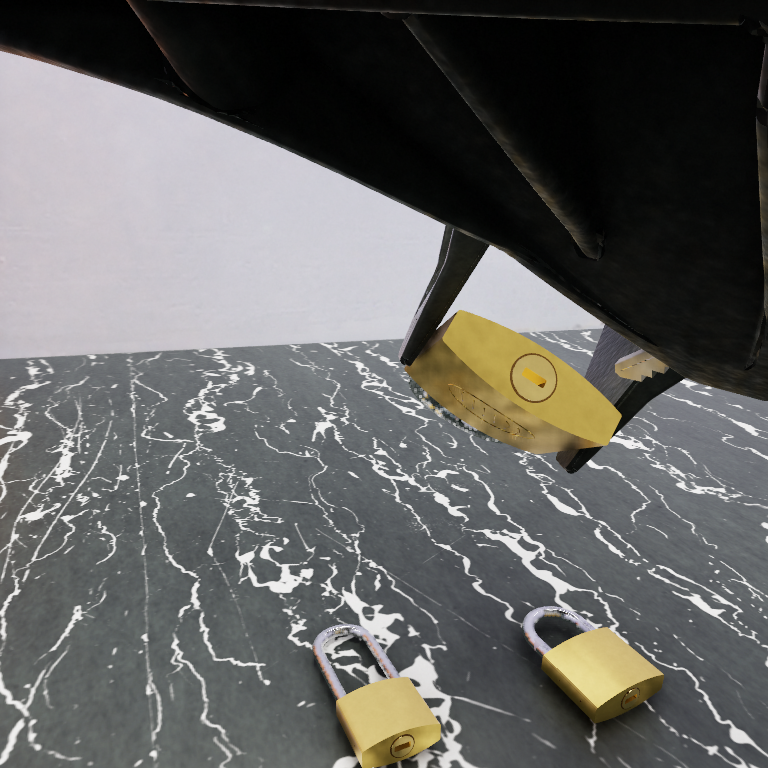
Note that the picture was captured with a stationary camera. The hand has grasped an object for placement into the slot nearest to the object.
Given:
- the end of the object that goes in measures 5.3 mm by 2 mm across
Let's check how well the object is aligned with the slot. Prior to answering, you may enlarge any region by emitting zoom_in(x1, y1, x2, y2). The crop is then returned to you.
zoom_in(480, 270, 700, 490)
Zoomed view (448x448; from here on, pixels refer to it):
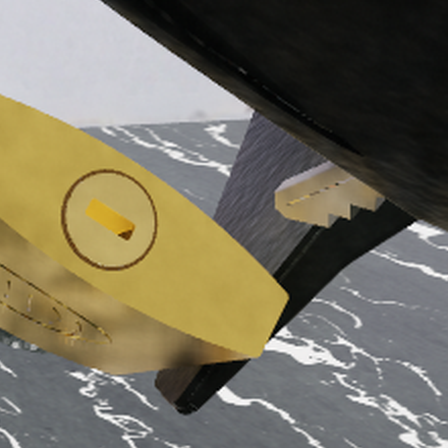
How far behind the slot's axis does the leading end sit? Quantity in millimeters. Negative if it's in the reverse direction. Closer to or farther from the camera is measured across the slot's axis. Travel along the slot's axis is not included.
+1
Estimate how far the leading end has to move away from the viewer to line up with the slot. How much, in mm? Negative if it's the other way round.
-1
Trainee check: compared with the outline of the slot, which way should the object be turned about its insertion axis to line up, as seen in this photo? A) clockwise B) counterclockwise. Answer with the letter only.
B
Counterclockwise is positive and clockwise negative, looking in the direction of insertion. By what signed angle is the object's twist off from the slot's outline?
-11.2°
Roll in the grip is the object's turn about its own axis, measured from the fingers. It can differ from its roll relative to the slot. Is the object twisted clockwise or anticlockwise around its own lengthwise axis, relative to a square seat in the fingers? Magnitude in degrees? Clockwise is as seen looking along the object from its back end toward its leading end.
9.9° clockwise
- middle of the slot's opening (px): [110, 219]
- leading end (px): [284, 205]
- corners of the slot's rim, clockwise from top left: [92, 196], [137, 225], [128, 242], [83, 213]
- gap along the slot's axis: 33 mm
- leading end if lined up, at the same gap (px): [262, 161]
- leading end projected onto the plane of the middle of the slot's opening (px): [127, 254]
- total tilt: 2.6°
